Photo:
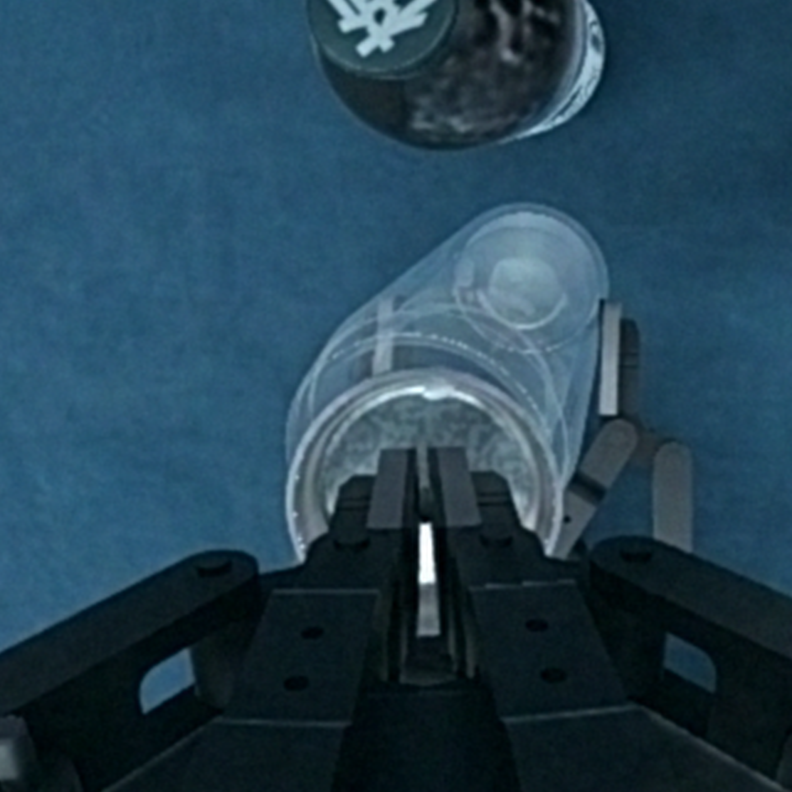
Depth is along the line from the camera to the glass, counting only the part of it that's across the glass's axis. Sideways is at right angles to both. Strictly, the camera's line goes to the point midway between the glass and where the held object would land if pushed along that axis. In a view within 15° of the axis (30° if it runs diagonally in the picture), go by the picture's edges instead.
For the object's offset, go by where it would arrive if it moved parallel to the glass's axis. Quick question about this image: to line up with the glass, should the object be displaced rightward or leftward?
It should be displaced leftward.
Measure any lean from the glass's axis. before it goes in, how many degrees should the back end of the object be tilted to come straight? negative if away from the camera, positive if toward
-17°
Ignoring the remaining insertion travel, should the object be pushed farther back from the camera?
Yes.
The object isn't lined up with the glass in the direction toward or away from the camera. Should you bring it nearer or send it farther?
Farther
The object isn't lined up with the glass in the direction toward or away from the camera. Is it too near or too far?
Too near
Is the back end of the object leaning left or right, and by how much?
Right, 7°
